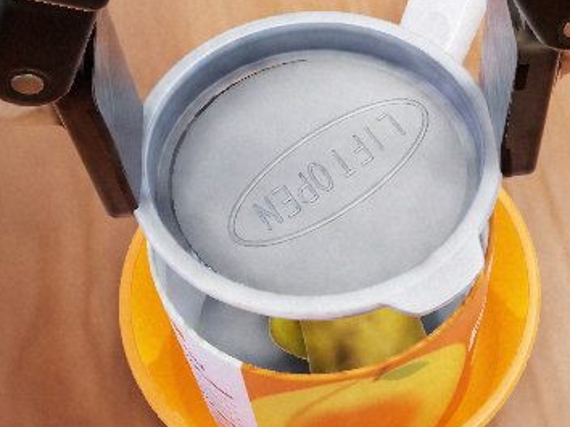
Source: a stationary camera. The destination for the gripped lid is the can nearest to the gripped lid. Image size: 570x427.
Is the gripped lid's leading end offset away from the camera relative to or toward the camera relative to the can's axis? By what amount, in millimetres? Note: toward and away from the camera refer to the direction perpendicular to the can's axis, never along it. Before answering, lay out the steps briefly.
Lower end at [318, 175], can at [320, 219]
Gap along the axis ≈ 5.0 mm
Pushed straight in, it lands at [320, 190]
Its miss has a component of 28.8 px away from the camera
Scale that way ≈ 4.53 px/mm
Offset = 28.8 / 4.53 = 6.4 mm
=> Away, 6.4 mm
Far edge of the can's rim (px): [305, 88]
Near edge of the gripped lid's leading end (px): [335, 322]
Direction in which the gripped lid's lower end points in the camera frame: [0.03, 0.57, 0.82]
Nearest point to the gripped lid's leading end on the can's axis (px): [318, 204]
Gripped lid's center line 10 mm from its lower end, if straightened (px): [314, 143]
